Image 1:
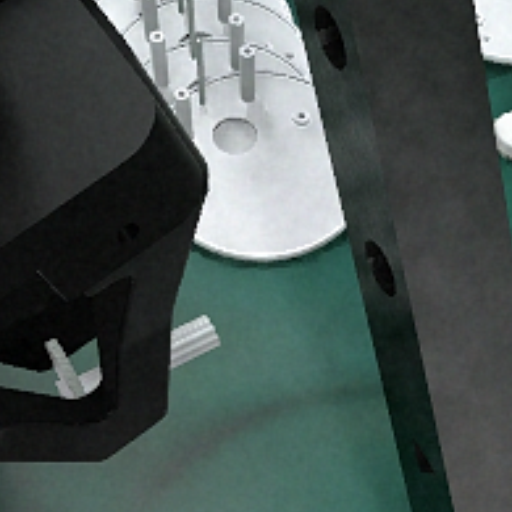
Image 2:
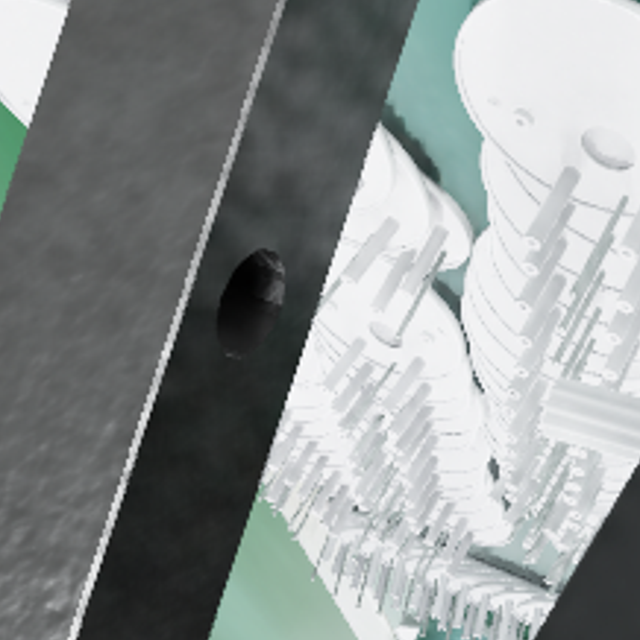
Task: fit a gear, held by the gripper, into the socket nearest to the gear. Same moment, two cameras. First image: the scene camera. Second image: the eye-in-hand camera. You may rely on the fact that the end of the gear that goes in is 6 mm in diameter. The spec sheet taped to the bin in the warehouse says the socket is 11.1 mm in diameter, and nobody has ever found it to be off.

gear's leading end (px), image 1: (212, 330)
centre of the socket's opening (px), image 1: (380, 268)
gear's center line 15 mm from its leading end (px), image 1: (133, 368)
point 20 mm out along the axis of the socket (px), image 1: (280, 311)
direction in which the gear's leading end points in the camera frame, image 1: [0.84, -0.43, 0.33]
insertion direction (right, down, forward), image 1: [0.85, -0.38, 0.36]
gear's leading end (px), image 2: (554, 406)
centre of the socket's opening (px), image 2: (251, 304)
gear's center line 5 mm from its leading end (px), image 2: (603, 419)
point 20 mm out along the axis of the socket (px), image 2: (431, 365)
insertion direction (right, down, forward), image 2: [-0.92, -0.30, 0.25]
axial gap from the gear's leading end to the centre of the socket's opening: 31.9 mm
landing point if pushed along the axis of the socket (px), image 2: (267, 309)
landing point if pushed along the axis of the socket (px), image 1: (372, 260)

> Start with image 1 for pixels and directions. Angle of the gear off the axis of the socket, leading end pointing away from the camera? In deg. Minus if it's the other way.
-1.9

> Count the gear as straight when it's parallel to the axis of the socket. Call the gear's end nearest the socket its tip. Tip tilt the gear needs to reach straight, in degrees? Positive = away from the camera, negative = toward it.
+1.9°

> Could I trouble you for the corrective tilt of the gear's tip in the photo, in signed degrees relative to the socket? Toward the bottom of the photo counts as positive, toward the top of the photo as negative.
+2.8°

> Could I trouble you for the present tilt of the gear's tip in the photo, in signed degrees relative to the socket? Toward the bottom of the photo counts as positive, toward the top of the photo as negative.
-2.8°

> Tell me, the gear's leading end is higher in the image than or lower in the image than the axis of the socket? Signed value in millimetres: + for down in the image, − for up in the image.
-1.8

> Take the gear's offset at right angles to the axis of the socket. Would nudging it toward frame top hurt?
Yes

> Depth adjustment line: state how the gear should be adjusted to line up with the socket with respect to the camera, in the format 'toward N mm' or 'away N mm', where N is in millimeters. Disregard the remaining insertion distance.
toward 2.6 mm

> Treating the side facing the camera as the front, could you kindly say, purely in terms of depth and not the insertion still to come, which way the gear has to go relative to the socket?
Toward the front
